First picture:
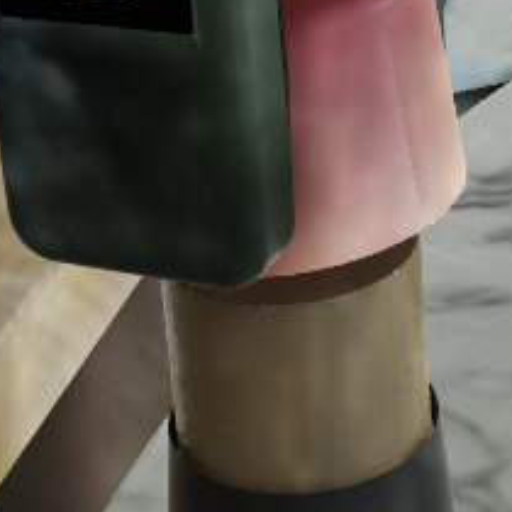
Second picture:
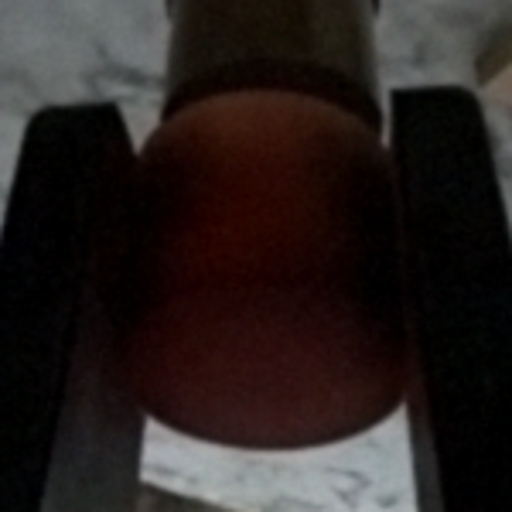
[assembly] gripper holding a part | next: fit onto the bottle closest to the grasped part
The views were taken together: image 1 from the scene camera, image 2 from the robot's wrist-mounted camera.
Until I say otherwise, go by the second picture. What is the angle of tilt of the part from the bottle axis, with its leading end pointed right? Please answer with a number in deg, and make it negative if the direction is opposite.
+1
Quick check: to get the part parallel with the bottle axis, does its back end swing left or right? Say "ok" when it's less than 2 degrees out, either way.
ok
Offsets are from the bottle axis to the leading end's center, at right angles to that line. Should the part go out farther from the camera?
No
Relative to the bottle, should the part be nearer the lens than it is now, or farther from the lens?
Nearer
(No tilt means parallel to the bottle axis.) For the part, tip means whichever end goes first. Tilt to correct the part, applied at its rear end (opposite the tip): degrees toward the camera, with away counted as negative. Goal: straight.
-9°
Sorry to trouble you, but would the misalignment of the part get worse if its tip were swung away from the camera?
Yes
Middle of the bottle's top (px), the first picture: (289, 237)
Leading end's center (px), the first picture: (312, 201)
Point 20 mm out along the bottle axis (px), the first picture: (270, 11)
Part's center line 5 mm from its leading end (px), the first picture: (299, 144)
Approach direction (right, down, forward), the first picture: [0.05, 0.91, 0.41]
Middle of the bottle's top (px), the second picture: (271, 134)
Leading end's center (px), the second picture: (263, 191)
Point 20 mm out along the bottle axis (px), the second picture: (270, 332)
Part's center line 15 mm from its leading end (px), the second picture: (257, 326)
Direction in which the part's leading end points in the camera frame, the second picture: [0.07, -0.65, 0.76]
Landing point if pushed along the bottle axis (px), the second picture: (264, 154)
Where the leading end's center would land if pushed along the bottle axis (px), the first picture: (316, 248)
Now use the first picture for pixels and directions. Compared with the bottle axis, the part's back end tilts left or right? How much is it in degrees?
Left, 8 degrees
